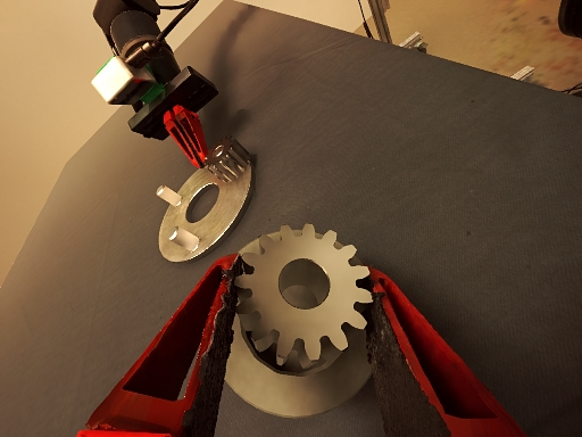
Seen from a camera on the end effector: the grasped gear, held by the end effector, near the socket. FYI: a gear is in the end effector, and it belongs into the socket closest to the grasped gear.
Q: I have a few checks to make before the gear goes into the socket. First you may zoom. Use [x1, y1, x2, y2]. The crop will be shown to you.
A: [220, 180, 440, 400]
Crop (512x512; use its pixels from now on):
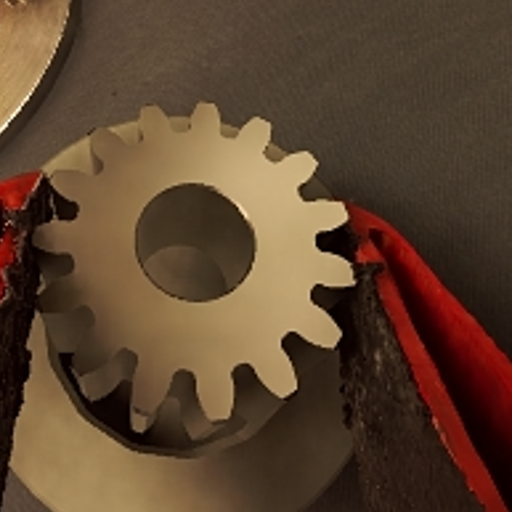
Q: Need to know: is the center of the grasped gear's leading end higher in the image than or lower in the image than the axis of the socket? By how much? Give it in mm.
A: higher, 0.7 mm
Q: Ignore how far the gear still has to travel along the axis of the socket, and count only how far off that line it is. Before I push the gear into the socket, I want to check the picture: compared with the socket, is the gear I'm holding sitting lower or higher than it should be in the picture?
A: higher
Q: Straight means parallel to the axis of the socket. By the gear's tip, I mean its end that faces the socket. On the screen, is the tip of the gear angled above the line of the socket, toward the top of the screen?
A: No
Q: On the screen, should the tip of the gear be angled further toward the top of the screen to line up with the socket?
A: Yes
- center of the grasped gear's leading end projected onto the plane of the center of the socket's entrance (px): (177, 300)
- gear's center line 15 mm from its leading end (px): (188, 263)
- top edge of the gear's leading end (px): (178, 171)
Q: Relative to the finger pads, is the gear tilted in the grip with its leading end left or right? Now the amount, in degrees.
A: right, 0.1 degrees
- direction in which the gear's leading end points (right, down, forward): [-0.05, 0.53, 0.84]
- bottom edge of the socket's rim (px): (178, 459)
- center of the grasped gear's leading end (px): (180, 291)
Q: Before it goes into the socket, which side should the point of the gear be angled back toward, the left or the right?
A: It should be angled back toward the right.
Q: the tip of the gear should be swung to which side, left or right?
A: right
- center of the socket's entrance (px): (177, 304)
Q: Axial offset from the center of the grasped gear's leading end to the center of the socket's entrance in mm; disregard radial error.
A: Unclear when looking along the axis: about 9 to 22 mm. A look from the side would settle it.
